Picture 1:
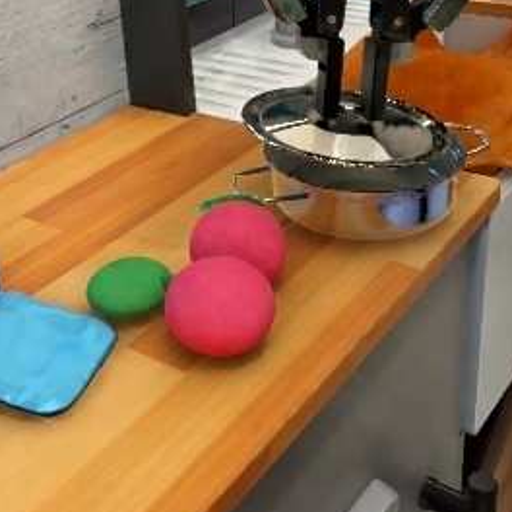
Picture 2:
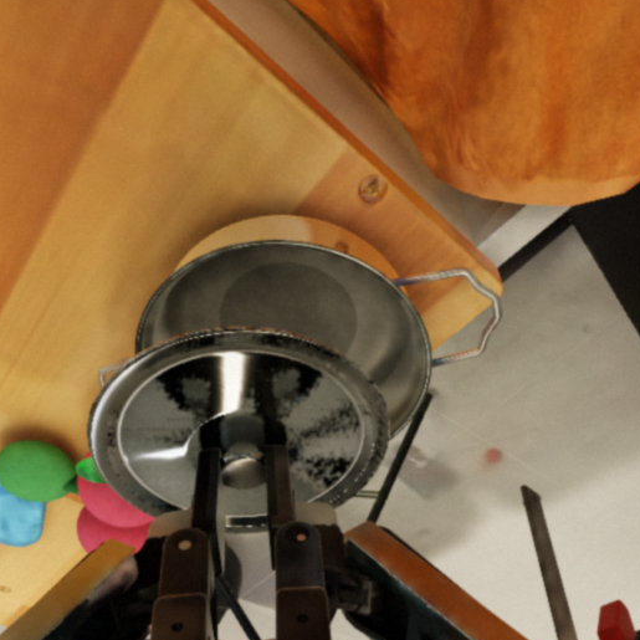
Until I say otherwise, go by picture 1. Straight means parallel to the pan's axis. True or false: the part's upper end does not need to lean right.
true

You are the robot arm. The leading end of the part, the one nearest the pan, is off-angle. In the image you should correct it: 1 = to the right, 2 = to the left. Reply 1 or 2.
1

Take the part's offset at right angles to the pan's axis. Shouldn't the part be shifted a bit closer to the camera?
No

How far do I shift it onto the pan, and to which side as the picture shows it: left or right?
9.3 mm to the right

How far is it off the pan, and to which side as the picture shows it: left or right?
9.3 mm to the left
